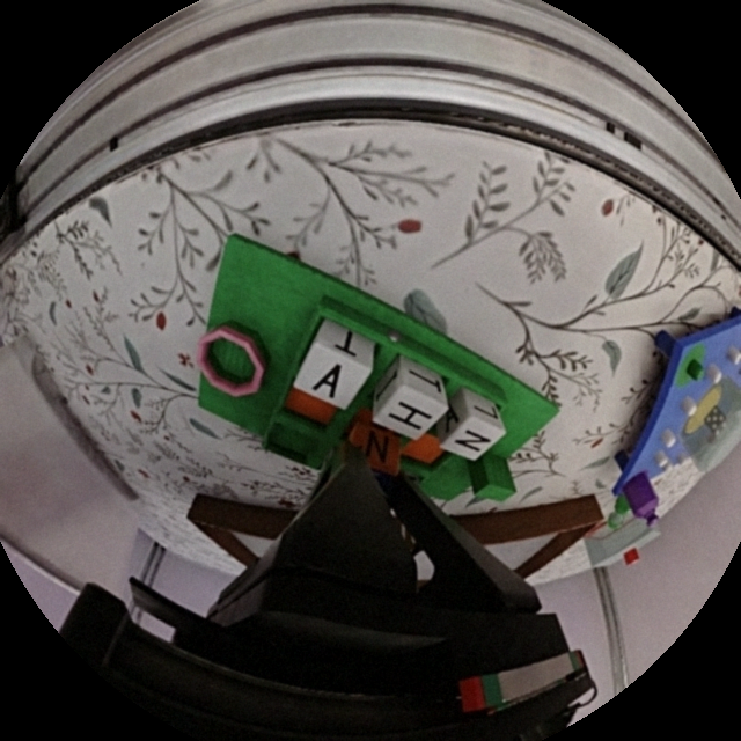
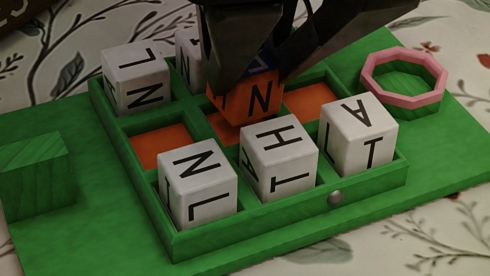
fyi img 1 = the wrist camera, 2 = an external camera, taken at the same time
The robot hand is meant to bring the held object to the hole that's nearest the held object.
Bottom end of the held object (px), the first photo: (371, 442)
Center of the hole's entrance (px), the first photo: (372, 433)
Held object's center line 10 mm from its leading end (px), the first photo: (367, 460)
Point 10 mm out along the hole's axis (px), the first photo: (370, 450)
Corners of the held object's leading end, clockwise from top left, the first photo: (358, 419), (402, 436), (383, 463), (342, 447)
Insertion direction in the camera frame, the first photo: [0.06, -0.57, 0.82]
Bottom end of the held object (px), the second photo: (242, 104)
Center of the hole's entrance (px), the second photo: (240, 116)
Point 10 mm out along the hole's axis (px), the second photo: (241, 95)
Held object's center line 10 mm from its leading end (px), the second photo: (245, 82)
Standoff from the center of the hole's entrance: 0.59 cm
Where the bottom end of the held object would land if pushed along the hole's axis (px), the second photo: (242, 117)
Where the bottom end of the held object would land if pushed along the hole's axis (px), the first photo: (372, 432)
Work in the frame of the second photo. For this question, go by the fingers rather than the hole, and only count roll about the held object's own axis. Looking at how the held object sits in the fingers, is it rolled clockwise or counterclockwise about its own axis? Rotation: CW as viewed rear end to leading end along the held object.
Counterclockwise
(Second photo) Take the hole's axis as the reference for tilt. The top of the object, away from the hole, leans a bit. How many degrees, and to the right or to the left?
5° to the right
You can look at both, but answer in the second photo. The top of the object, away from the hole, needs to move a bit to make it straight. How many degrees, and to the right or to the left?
5° to the left
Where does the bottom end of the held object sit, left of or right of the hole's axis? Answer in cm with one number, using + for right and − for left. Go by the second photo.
+0.04
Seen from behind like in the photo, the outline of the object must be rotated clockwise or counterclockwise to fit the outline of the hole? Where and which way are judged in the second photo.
clockwise
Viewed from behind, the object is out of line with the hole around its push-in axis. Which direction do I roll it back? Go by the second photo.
Clockwise
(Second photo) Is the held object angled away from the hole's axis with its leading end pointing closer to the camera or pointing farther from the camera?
Closer
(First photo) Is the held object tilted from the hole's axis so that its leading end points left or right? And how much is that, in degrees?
5° right
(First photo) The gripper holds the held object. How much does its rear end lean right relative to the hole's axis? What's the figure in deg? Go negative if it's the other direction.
-5
